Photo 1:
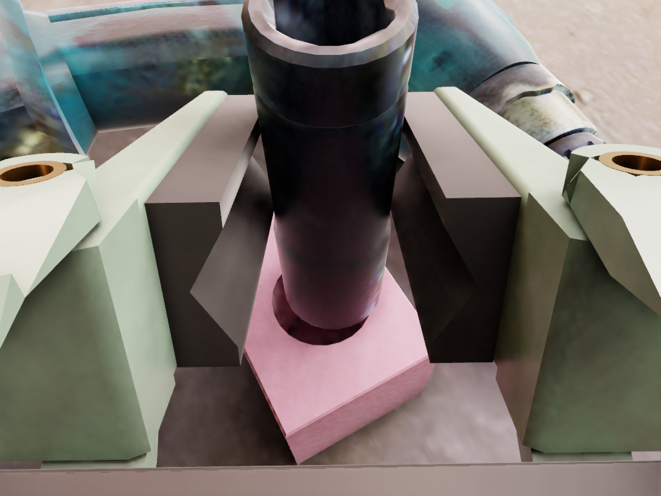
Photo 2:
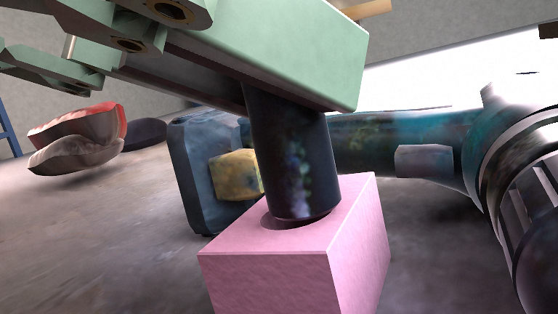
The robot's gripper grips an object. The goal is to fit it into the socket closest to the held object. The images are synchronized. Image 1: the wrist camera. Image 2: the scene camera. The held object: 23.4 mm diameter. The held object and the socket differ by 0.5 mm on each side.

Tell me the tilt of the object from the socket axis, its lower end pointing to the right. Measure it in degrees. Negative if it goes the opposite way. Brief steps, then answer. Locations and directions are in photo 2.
Lower end at (305, 207)
30 mm back along its center line: (285, 115)
If it were straight, that would be at (283, 116)
The difference has a component of 2.4 px to the right
At about 3.3 px/mm, that's 2.4 / 3.3 = 0.7 mm
Its upper end leans asin(0.7 / 30) = 1° that way, so its lower end points to the left
Final answer: -1
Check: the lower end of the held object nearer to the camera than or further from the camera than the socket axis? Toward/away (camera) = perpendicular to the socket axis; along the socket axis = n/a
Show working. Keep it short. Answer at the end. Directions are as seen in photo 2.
Photo 2: lower end at (305, 207), socket at (296, 212)
Photo 1: lower end at (333, 287), socket at (321, 297)
Let g be the gap along the axis, d the offset away from photo 2's camera, and s the offset to the right in photo 2
s ≈ 3.4 mm
In photo 2 it looks 0.8 mm out along the axis: 0.94 g + 0.35 d - 0.01 s = 0.8
In photo 1 it looks 2.9 mm across the axis (right is positive): -0.78 d + 0.63 s = 2.9
Solving: g = 1.2 mm, d = -1.0 mm
Final answer: Nearer
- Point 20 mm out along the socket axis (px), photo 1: (318, 256)
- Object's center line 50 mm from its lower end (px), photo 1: (331, 143)
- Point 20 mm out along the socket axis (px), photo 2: (281, 153)
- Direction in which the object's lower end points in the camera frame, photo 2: [0.22, 0.96, 0.19]
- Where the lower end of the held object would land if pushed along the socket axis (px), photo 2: (306, 211)
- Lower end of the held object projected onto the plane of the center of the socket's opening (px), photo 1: (333, 289)
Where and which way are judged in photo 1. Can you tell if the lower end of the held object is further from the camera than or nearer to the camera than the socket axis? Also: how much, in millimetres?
Further, 2.1 mm
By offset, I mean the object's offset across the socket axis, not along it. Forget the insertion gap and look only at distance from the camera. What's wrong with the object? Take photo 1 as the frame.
Too far from the camera.
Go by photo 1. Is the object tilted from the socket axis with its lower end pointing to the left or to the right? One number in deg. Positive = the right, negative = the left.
-1
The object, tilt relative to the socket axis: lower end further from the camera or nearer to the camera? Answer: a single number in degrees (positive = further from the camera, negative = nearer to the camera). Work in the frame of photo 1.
-1
